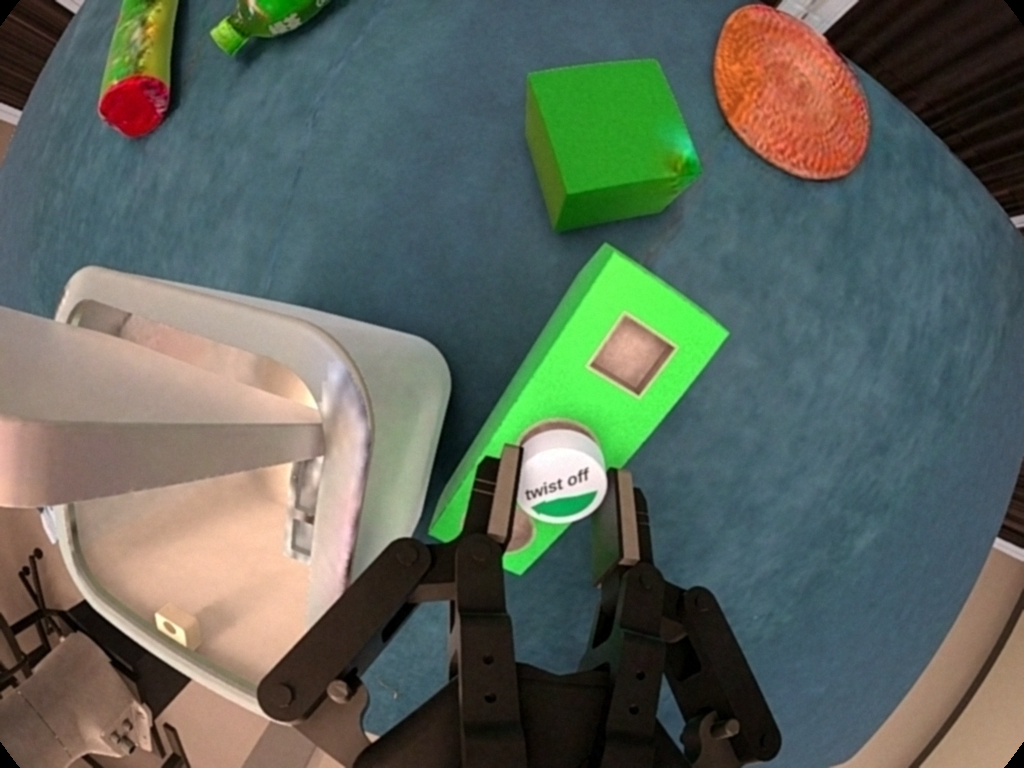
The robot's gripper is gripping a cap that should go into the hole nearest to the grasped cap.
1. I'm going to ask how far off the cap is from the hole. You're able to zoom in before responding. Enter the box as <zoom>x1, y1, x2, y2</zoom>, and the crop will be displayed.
<zoom>470, 290, 680, 500</zoom>
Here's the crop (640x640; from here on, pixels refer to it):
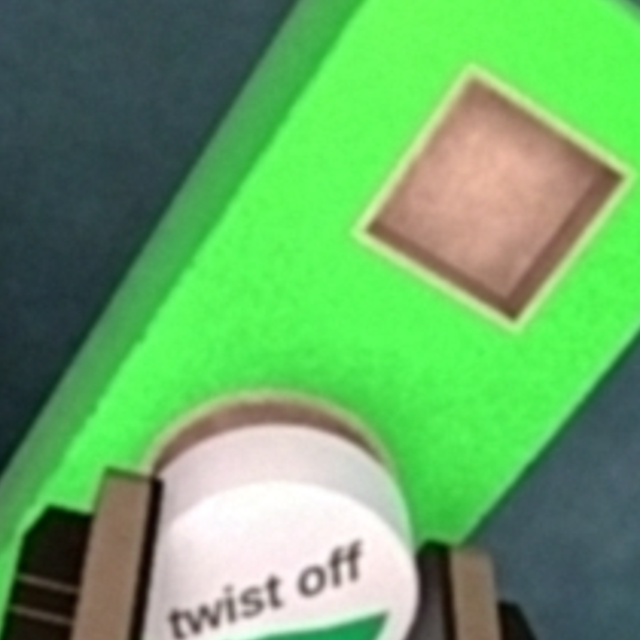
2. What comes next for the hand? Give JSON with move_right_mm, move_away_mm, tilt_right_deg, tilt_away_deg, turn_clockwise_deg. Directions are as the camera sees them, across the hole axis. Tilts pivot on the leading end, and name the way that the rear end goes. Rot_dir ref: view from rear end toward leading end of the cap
{"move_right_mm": -0.6, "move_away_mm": 13.1, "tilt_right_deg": -3, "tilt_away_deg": 2, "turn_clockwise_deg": 0}
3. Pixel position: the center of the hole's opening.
[267, 505]
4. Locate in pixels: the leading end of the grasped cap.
[271, 544]
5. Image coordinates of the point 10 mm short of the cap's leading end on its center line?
[275, 594]
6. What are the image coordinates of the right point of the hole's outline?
[388, 504]
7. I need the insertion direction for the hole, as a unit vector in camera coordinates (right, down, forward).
[0.09, -0.43, 0.90]
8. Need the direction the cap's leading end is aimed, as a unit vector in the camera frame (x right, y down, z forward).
[0.05, -0.40, 0.92]
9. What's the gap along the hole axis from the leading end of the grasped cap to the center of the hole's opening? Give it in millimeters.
26.8 mm
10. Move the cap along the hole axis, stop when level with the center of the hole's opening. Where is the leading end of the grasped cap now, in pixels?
[271, 426]
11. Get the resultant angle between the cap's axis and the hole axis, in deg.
3 degrees
